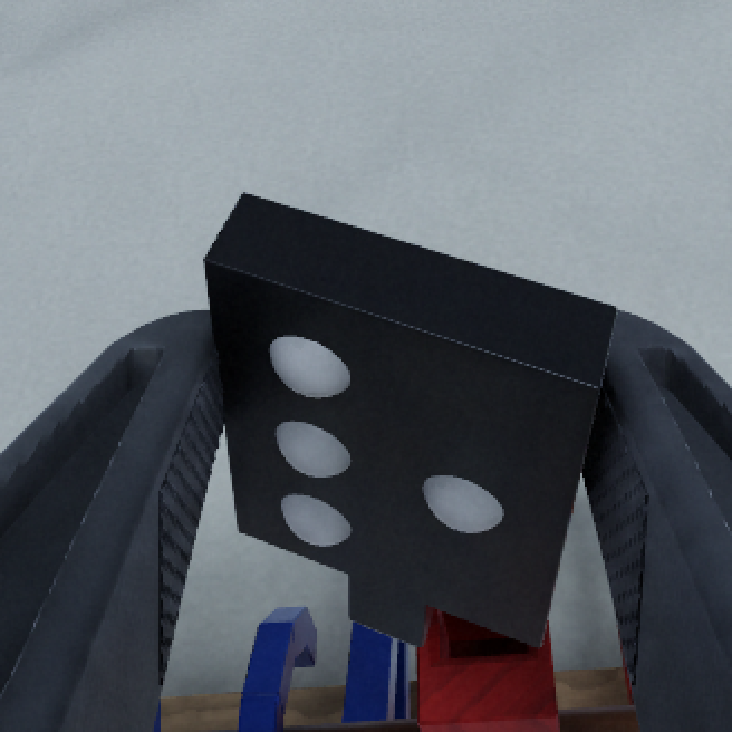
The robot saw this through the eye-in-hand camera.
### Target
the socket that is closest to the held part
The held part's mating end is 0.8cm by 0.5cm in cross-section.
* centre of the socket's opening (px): [481, 618]
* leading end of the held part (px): [392, 620]
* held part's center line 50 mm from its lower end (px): [405, 337]
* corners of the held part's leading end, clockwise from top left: [367, 588], [431, 612], [418, 654], [353, 628]
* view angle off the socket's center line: 20.7°
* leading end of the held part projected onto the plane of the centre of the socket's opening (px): [397, 636]
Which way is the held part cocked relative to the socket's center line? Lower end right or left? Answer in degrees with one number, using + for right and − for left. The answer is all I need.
-8.1
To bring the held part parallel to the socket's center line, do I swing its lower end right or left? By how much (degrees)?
right, 8.1°
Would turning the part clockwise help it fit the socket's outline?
No.
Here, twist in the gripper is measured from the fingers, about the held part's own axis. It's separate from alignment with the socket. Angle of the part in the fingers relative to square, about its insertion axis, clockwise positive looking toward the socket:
+19.1°
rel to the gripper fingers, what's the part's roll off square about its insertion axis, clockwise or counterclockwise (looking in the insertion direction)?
clockwise
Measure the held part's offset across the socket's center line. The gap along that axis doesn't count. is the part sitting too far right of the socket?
no
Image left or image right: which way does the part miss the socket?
Image left
